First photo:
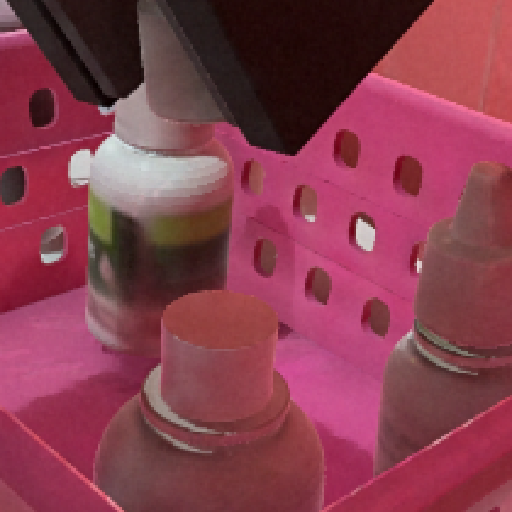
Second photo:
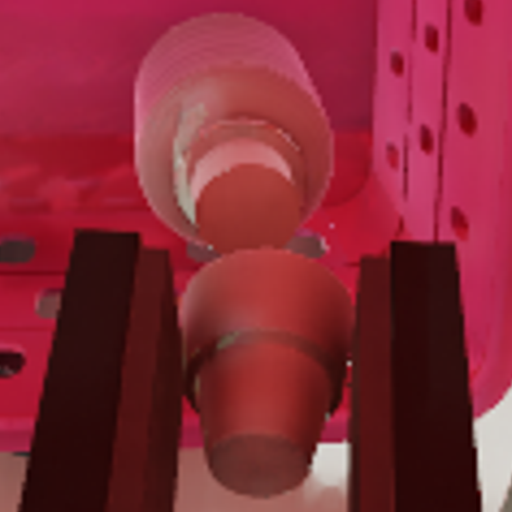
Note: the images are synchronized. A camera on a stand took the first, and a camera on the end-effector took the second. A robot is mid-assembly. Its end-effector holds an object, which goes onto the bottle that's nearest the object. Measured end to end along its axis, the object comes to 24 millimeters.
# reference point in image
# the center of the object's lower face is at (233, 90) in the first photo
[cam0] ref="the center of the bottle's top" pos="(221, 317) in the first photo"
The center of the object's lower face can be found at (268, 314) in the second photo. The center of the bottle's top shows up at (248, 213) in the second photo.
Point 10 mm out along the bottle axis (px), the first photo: (225, 245)
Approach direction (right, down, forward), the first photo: [-0.09, 0.94, 0.34]
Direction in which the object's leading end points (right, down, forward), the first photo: [0.16, 0.91, 0.39]
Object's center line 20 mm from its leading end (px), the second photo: (260, 439)
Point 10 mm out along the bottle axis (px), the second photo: (255, 243)
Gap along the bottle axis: 30 mm
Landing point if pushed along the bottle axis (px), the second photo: (245, 212)
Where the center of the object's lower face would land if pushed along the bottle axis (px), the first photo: (219, 316)
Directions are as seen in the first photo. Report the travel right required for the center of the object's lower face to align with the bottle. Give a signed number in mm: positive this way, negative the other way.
0
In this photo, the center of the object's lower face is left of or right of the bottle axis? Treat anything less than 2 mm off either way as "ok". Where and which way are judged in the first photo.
ok
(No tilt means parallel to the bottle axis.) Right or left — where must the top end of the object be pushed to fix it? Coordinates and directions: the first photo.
It must be pushed to the right.
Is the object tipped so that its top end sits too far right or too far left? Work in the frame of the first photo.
left
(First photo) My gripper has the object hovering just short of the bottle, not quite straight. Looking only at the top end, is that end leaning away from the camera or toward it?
Toward the camera.
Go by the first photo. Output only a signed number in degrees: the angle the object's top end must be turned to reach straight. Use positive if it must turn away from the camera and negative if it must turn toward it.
3
